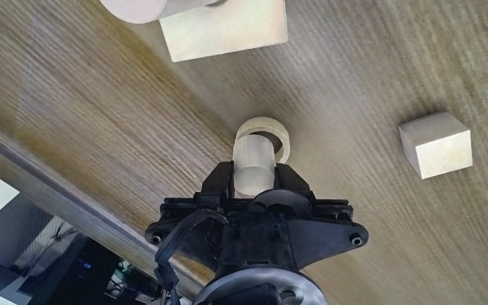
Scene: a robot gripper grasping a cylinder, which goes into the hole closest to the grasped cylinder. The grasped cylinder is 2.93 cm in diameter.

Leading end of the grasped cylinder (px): [253, 149]
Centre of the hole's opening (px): [261, 150]
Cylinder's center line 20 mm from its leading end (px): [253, 169]
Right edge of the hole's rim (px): [283, 152]
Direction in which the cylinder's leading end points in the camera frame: [0.02, -0.67, 0.74]
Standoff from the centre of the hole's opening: 4.5 mm
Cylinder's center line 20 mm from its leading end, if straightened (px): [251, 166]
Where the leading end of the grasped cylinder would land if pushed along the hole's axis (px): [253, 146]
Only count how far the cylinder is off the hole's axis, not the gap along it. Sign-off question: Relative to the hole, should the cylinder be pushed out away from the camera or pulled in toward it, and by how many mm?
Out away from the camera, 2.9 mm
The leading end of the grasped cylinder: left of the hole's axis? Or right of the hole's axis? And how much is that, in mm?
6.1 mm left
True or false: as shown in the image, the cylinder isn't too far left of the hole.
False
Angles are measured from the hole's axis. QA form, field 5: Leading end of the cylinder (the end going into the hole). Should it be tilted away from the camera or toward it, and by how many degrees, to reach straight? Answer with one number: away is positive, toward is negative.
9°
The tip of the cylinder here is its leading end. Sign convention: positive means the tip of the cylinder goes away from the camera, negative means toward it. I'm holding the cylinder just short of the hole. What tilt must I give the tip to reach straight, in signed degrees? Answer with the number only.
9
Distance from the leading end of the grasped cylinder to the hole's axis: 6.7 mm
